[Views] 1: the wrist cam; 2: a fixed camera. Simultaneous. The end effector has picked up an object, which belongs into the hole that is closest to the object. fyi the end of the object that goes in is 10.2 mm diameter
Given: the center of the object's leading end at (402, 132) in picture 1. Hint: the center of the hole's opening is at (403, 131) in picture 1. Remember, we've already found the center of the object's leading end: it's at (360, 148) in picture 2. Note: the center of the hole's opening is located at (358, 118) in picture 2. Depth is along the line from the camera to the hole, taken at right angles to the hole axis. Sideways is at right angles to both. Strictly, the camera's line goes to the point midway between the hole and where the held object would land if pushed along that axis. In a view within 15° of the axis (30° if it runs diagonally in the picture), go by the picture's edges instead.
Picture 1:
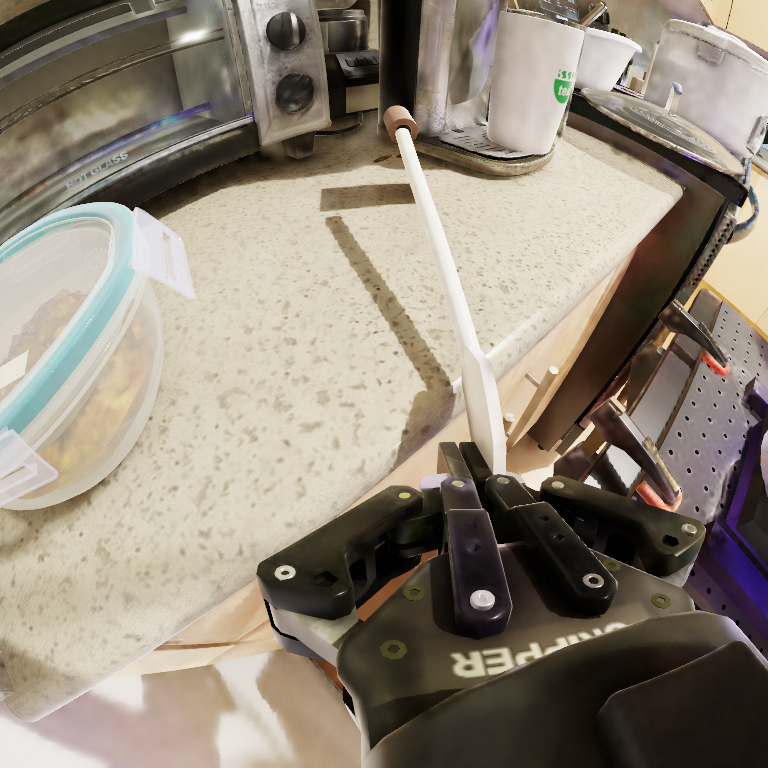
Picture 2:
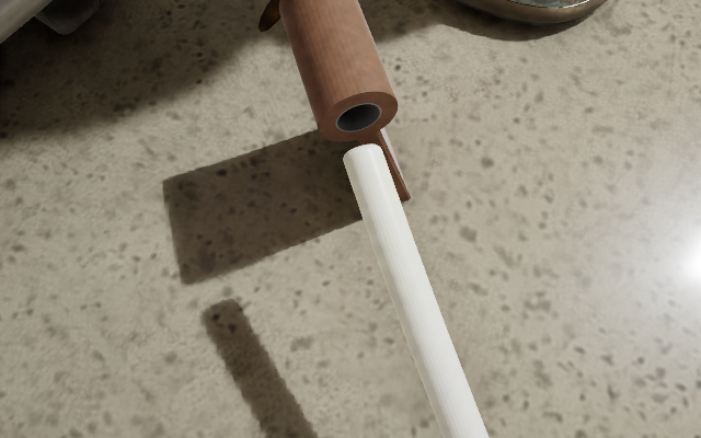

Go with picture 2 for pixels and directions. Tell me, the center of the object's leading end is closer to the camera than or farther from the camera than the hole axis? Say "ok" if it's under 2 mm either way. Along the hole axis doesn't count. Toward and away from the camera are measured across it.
closer
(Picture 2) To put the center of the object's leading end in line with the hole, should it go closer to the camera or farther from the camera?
farther
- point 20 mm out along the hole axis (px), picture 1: (407, 139)
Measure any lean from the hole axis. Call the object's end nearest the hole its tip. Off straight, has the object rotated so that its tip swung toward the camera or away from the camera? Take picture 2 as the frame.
Toward the camera
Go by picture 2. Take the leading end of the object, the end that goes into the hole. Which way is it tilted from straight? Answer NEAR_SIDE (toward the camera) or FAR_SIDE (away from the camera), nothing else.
NEAR_SIDE
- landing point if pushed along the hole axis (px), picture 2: (348, 115)
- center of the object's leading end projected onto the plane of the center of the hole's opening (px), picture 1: (400, 128)
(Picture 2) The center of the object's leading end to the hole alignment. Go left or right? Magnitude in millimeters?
right, 2.3 mm
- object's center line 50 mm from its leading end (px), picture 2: (424, 344)
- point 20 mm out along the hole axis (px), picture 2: (383, 184)
